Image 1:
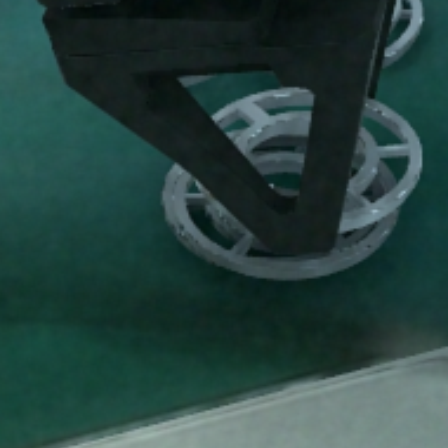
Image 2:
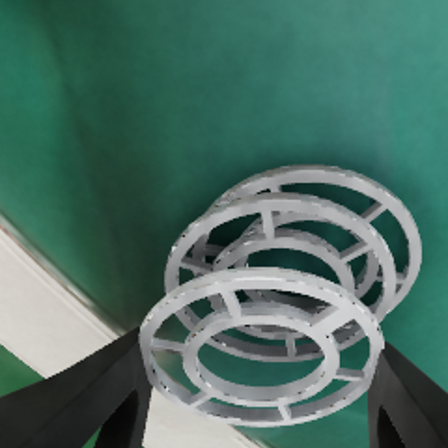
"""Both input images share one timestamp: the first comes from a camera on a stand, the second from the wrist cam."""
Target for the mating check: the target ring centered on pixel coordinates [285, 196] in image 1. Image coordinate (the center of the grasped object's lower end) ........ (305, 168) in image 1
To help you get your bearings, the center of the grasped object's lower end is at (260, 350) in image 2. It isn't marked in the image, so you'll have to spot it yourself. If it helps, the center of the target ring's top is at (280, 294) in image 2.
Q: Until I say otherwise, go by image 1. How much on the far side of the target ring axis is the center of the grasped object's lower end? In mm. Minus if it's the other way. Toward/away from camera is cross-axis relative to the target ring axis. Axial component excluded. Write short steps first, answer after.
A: Image 1: leading end at (305, 168), target ring at (285, 196)
Image 2: leading end at (260, 350), target ring at (280, 294)
Let g be the gap along the axis, d the offset away from image 1's camera, and s the offset to the right in image 1
s ≈ 4.4 mm
In image 1 it looks 6.3 mm out along the axis: 0.78 g + 0.63 d = 6.3
In image 2 it looks -4.1 mm across the axis (right is positive): 0.99 d + 0.15 s = -4.1
Solving: g = 12.0 mm, d = -4.8 mm
Answer: -4.8
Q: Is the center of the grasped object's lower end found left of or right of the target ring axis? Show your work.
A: Leading end at (305, 168), target ring at (285, 196)
Gap along the axis ≈ 12.1 mm
Pushed straight on, it lands at (305, 209)
Its miss has a component of 19.1 px right
Scale that way ≈ 4.33 px/mm
Offset = 19.1 / 4.33 = 4.4 mm
Answer: right
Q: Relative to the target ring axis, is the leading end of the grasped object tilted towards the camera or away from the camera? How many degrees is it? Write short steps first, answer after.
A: Leading end at (305, 168)
10 mm back along its center line: (305, 133)
If it were straight, that would be at (305, 134)
The difference has a component of 0.6 px away from the camera
At about 2.7 px/mm, that's 0.6 / 2.7 = 0.2 mm
Its rear end leans asin(0.2 / 10) = 1° that way, so its leading end points towards the camera
Answer: towards, 1°
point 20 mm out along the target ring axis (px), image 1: (286, 128)
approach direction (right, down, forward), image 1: [0.08, 0.76, 0.64]
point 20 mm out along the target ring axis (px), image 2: (280, 366)
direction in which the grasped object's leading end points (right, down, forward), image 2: [-0.02, -0.63, 0.78]
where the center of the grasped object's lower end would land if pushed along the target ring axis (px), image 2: (262, 309)
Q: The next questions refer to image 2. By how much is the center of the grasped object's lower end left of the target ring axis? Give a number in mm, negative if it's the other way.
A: 4.0
